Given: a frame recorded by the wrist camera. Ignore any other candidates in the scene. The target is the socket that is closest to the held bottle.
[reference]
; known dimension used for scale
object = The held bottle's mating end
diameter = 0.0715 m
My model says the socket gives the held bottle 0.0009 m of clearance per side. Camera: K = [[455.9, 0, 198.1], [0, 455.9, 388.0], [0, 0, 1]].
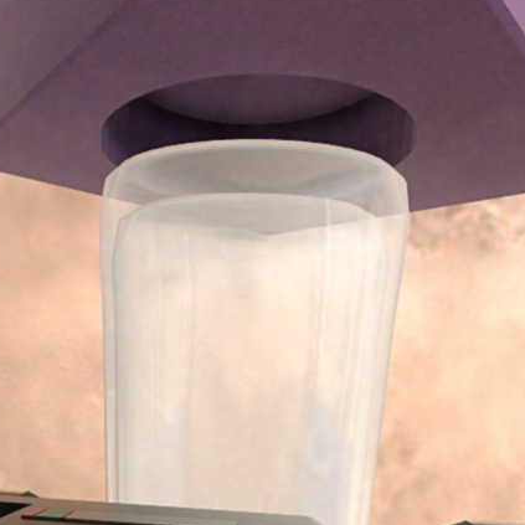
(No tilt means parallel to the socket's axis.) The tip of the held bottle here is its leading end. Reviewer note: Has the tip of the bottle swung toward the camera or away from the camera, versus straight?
The tip has swung 5° toward the camera.
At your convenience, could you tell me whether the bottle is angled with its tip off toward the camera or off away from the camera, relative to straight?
Toward
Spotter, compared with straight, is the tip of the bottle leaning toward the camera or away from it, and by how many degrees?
Toward the camera, 5°
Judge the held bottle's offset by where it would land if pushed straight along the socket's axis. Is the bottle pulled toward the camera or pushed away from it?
pulled
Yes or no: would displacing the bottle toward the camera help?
No
